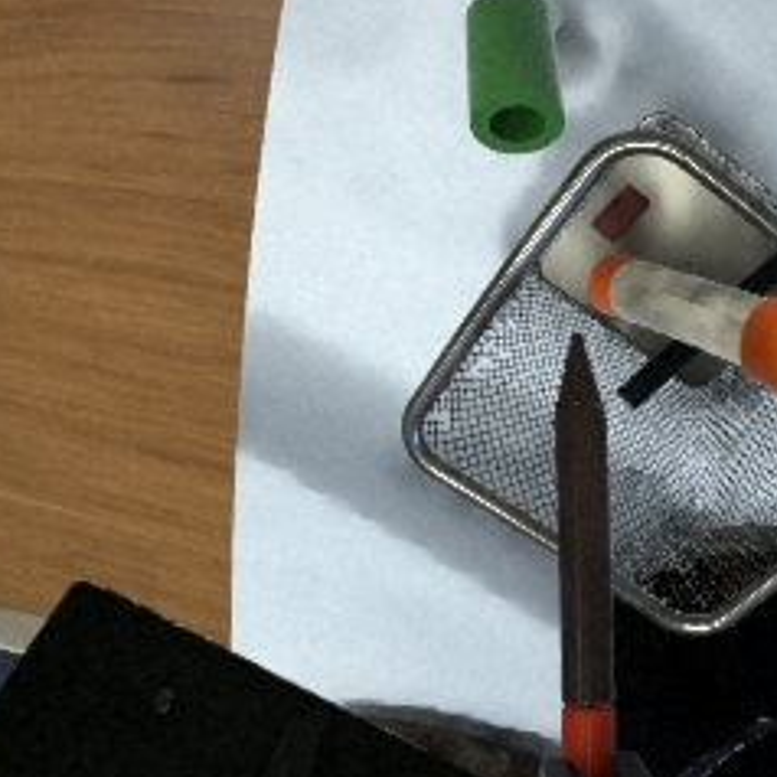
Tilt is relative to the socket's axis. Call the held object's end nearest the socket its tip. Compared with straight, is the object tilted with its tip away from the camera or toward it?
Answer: It's tilted with its tip toward the camera.
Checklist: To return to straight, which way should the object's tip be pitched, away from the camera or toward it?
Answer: The tip should be pitched 12° away from the camera.
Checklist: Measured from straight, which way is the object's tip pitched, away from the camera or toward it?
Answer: The tip is pitched 12° toward the camera.
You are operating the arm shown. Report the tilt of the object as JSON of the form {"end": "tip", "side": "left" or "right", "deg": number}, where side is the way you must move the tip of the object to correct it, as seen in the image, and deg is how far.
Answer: {"end": "tip", "side": "left", "deg": 2}
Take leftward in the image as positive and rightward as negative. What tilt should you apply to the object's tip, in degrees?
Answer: 2°
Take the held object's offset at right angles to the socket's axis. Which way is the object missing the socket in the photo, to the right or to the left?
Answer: It's missing it to the right.
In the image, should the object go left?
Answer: Yes
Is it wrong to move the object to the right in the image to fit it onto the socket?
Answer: Yes
